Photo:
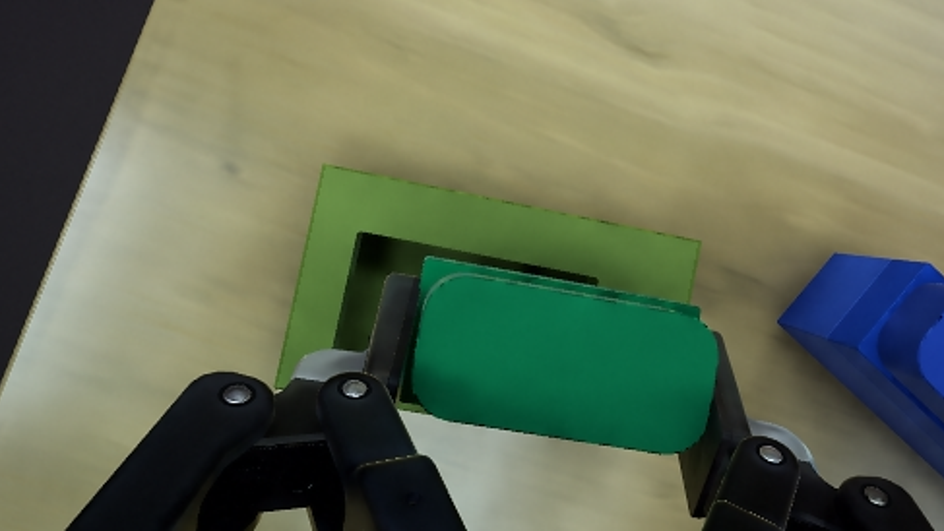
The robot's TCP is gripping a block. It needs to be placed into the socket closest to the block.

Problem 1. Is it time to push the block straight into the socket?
Not yet. Swing the block's rear end 2° down in the image, pivoting on its leading end. Move the block 17 mm left and 4 mm up in the image. Then push it straight in.
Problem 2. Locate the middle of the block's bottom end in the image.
[533, 335]
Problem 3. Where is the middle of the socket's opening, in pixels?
[467, 317]
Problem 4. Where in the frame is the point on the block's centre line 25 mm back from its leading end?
[546, 346]
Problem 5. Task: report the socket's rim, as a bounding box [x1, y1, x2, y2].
[329, 230, 599, 402]
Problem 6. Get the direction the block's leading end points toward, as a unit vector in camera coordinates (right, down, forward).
[-0.15, 0.07, 0.99]
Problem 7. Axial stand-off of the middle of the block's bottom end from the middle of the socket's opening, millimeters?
Hard to tell from nearly end-on: about 0 to 12 mm. A look from the side would settle it.
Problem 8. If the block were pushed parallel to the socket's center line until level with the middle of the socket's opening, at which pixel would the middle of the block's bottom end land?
[530, 331]
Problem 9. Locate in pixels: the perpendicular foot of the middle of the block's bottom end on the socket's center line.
[468, 321]
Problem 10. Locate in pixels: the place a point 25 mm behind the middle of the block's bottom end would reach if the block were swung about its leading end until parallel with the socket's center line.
[544, 350]
